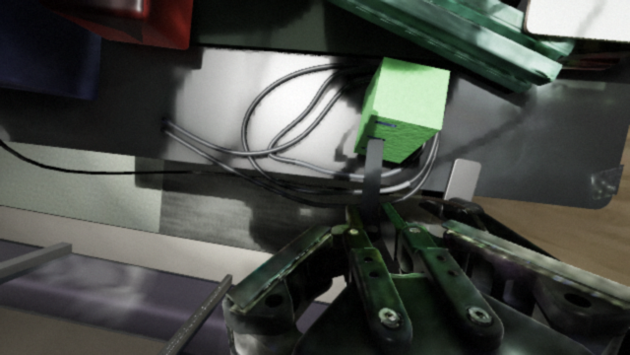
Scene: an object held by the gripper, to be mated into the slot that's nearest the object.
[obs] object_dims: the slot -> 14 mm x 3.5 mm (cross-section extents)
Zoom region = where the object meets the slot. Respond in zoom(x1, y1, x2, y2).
zoom(310, 100, 410, 200)
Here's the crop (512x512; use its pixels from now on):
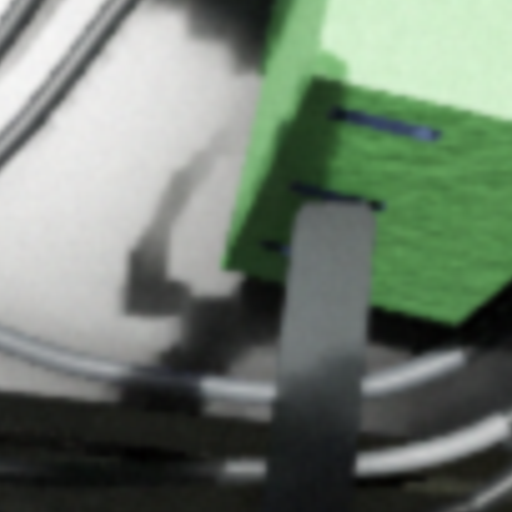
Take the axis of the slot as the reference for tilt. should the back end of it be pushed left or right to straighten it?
left
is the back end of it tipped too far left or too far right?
right
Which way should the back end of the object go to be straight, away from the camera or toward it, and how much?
Away from the camera, 8 degrees.
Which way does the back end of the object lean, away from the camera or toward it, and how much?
Toward the camera, 8 degrees.
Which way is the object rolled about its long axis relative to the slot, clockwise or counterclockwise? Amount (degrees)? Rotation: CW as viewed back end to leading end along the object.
Unclear from this view: probably between 10 degrees clockwise and 19 degrees counterclockwise. A closer look or another angle would help.
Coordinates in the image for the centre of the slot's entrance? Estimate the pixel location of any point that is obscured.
x=337, y=197
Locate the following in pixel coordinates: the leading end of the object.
x=336, y=203
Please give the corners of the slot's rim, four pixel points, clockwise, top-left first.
x=296, y=182, x=384, y=203, x=377, y=211, x=291, y=191
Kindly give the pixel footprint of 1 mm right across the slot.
6.5
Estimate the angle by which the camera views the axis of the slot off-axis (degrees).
66
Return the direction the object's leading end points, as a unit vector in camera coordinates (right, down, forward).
[0.17, -0.92, 0.36]
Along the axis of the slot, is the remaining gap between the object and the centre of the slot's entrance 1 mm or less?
Yes
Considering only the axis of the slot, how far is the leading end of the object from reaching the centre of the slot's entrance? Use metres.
0.0009 m
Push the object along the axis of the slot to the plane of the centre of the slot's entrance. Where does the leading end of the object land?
x=337, y=198
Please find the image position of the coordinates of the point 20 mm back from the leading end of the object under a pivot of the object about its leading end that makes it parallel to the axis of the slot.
x=312, y=321
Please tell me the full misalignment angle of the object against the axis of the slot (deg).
9
